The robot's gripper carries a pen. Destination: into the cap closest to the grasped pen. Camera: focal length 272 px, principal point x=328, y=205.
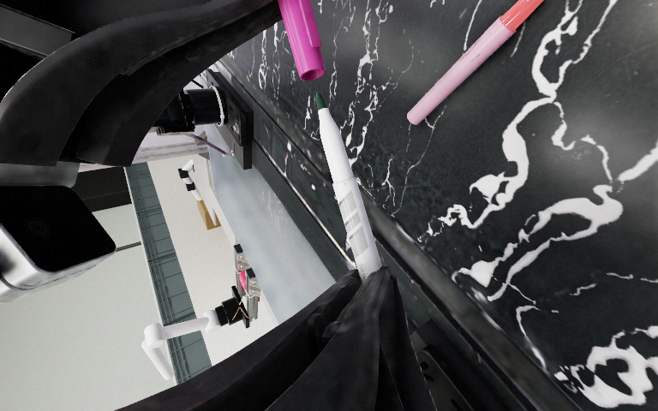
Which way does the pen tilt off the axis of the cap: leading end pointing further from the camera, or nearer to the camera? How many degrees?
1 degree nearer

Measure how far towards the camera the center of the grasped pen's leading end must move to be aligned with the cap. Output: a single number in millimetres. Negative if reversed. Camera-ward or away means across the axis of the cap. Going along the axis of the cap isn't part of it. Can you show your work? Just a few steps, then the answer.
Leading end at x=317, y=92, cap at x=312, y=74
Gap along the axis ≈ 8.3 mm
Pushed straight in, it lands at x=312, y=71
Its miss has a component of 3.4 px nearer to the camera
Scale that way ≈ 1.0 px/mm
Offset = 3.4 / 1.0 = 3.4 mm
Final answer: -3.4

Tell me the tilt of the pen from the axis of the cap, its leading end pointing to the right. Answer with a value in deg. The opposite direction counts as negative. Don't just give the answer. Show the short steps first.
Leading end at x=317, y=92
50 mm back along its center line: x=353, y=212
If it were straight, that would be at x=350, y=213
The difference has a component of 3.0 px to the right
At about 2.44 px/mm, that's 3.0 / 2.44 = 1.2 mm
Its tail end leans asin(1.2 / 50) = 1° that way, so its leading end points to the left
Final answer: -1

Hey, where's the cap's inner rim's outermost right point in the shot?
x=323, y=71

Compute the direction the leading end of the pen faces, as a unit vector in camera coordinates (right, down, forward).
[-0.29, -0.95, -0.10]

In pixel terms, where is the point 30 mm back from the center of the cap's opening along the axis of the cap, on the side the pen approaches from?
x=332, y=147
